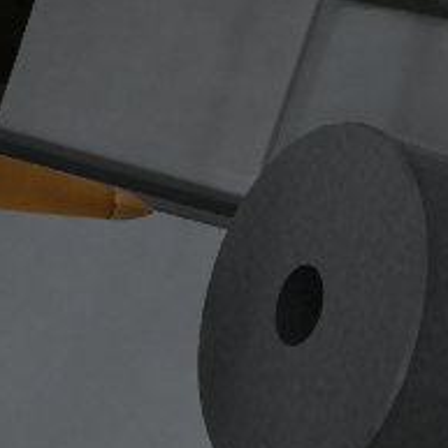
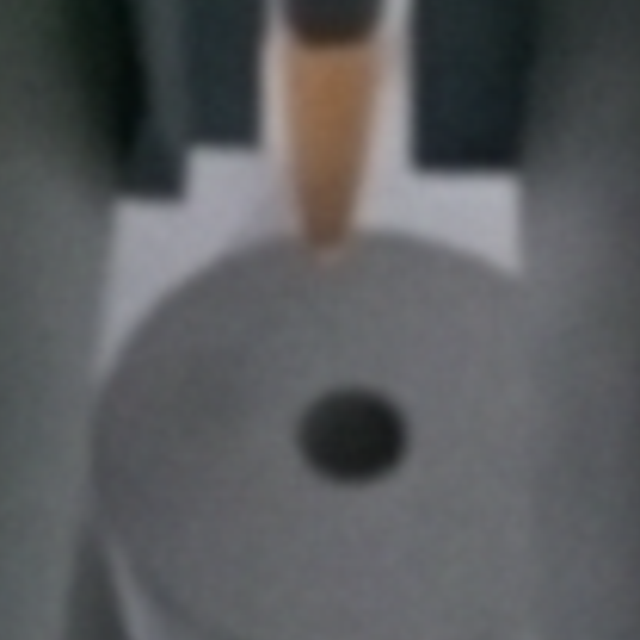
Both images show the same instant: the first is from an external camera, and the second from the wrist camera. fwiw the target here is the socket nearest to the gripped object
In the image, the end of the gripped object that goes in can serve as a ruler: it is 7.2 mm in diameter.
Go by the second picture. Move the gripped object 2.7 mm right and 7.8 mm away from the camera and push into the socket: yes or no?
No. That move goes the wrong way. Swing the gripped object's rear end 6° away from the camera, pivoting on its leading end. Shift the gripped object 2.7 mm right and 7.8 mm towards the camera. Then slide it straight in.
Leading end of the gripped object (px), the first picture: (154, 211)
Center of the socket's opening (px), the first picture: (298, 305)
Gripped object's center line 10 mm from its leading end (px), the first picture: (81, 197)
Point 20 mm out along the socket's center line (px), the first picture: (156, 265)
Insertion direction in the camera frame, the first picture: [0.88, 0.28, 0.38]
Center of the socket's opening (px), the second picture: (352, 436)
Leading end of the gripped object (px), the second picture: (325, 261)
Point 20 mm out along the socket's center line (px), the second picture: (356, 336)
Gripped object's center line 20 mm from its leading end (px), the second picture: (328, 155)
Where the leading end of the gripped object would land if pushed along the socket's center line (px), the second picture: (324, 362)
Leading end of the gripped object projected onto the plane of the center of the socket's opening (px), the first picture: (288, 250)
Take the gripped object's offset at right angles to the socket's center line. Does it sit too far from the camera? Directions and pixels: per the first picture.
Yes.
